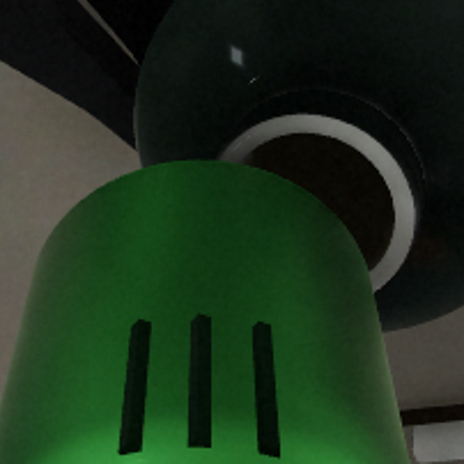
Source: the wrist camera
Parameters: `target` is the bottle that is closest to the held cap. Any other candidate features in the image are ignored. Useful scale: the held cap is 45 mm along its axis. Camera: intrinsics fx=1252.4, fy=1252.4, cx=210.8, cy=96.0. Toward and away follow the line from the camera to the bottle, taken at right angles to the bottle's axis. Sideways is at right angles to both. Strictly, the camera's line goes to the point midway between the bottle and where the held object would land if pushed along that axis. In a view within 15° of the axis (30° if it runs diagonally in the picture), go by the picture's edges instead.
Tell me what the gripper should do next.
Tilt the held cap's tail end 15 degrees left, pivoting on its leading end. Shift the held cap 6.2 mm right and 5.4 mm toward the camera. Then slide it straight on.
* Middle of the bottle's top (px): (307, 216)
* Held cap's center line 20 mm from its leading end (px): (199, 433)
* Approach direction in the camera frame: [0.24, -0.31, 0.92]
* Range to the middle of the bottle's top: 15.1 cm
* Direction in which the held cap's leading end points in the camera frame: [0.00, -0.40, 0.91]
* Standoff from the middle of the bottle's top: 21.1 mm
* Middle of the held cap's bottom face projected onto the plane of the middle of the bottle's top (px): (244, 229)
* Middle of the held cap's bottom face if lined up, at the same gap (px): (273, 297)
